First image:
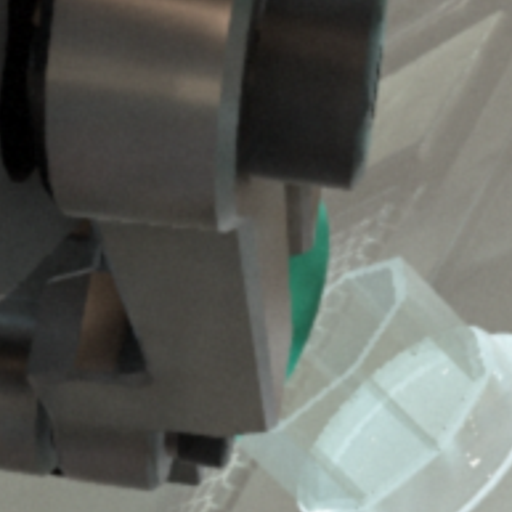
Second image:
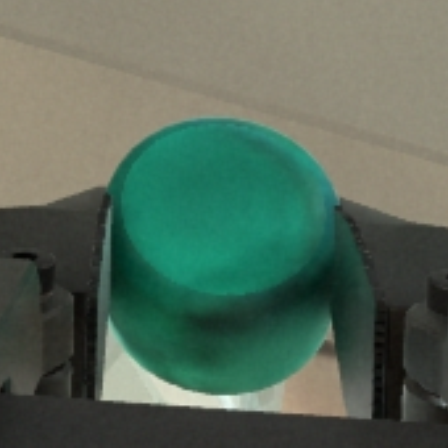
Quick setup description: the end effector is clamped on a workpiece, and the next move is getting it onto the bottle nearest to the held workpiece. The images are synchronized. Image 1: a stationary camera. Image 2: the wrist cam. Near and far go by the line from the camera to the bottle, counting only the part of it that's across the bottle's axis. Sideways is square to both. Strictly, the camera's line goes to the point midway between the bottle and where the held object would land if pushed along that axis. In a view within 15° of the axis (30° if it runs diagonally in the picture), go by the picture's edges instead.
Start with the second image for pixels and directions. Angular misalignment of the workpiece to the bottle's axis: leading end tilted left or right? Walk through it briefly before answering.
Leading end at [217, 288]
10 mm back along its center line: [220, 242]
If it were straight, that would be at [249, 249]
The difference has a component of 26.5 px left
At about 8.08 px/mm, that's 26.5 / 8.08 = 3.3 mm
Its back end leans asin(3.3 / 10) = 19° that way, so its leading end points right
Final answer: Right

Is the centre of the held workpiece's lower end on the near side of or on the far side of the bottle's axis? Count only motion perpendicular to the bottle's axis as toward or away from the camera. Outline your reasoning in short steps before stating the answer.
The second image: leading end at [217, 288], bottle at [205, 342]
The first image: leading end at [239, 316], bottle at [316, 346]
Let g be the gap along the axis, d the offset away from the second image's camera, and s the offset to the right in the second image
s ≈ -3.3 mm
In the second image it looks 6.0 mm out along the axis: 0.63 g + 0.78 d + 0.01 s = 6.0
In the first image it looks 7.7 mm out along the axis: 0.94 g + 0.34 d + 0.02 s = 7.7
Solving: g = 7.7 mm, d = 1.5 mm
Final answer: Far side
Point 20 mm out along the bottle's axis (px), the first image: [181, 212]
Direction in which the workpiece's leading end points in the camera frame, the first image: [0.84, 0.32, 0.43]
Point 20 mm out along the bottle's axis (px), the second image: [271, 264]
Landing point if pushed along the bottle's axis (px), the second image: [192, 318]
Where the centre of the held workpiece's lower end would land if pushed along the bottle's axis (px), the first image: [290, 366]

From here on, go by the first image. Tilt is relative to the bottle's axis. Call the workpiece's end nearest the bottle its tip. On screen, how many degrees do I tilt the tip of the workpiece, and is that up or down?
19°, down

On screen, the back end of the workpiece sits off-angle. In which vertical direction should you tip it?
Up

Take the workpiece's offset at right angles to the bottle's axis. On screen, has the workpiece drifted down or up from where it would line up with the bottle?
Down

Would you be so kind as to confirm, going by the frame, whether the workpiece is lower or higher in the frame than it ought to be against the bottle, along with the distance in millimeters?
Lower, 3.3 mm
